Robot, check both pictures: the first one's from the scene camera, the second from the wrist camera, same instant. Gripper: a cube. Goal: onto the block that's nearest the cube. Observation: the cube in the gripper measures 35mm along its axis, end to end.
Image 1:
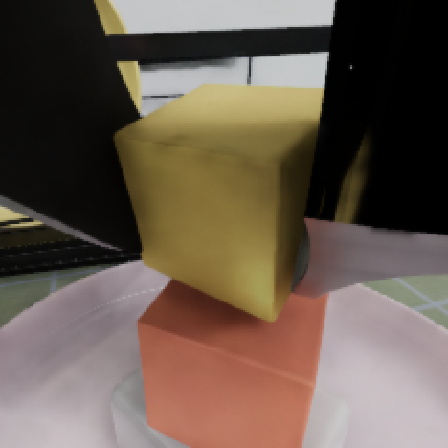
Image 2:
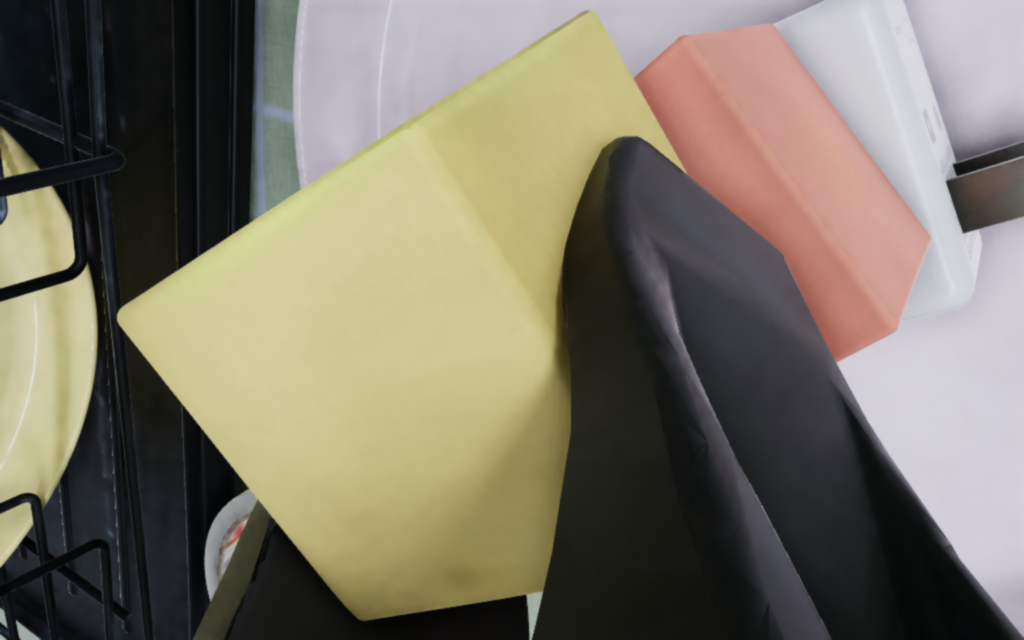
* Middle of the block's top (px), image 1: (240, 294)
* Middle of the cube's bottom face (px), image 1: (236, 247)
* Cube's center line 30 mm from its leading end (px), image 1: (232, 133)
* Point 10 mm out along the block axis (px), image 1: (243, 257)
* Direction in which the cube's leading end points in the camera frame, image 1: [0.16, 0.81, 0.57]
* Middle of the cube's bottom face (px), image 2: (544, 235)
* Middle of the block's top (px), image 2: (652, 276)
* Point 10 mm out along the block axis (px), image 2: (615, 305)
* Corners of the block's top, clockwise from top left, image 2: (456, 233), (683, 30), (903, 330), (628, 473)
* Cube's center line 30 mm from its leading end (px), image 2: (406, 394)
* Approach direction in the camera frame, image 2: [0.50, -0.33, 0.81]
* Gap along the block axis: 6.0 mm
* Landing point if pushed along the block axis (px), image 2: (569, 222)
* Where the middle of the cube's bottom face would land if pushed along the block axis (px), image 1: (235, 267)

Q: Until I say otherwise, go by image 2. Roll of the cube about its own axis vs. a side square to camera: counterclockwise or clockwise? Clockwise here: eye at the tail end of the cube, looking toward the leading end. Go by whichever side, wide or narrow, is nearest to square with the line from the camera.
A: Clockwise

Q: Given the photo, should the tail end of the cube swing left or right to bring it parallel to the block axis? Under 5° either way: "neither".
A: Left

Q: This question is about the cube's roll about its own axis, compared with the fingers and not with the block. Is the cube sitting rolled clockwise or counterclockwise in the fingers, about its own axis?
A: Clockwise

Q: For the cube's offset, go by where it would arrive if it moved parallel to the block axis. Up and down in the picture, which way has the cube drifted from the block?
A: Up

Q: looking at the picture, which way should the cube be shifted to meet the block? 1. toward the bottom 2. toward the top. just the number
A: 1

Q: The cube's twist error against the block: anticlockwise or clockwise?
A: The twist error is clockwise.

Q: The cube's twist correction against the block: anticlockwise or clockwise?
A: The twist correction is anticlockwise.

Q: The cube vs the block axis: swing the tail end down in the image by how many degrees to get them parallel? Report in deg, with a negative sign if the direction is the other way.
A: -9

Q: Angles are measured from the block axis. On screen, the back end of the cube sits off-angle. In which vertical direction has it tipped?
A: Down

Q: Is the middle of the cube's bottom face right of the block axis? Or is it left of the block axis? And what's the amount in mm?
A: Left, 10.0 mm

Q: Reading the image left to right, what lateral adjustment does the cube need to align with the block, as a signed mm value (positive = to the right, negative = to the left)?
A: +10.0 mm

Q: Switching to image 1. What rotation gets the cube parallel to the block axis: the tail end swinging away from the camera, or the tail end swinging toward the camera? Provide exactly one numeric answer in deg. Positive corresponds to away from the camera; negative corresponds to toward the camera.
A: 11

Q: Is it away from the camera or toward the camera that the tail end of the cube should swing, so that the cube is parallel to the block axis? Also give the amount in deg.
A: Away, 11°
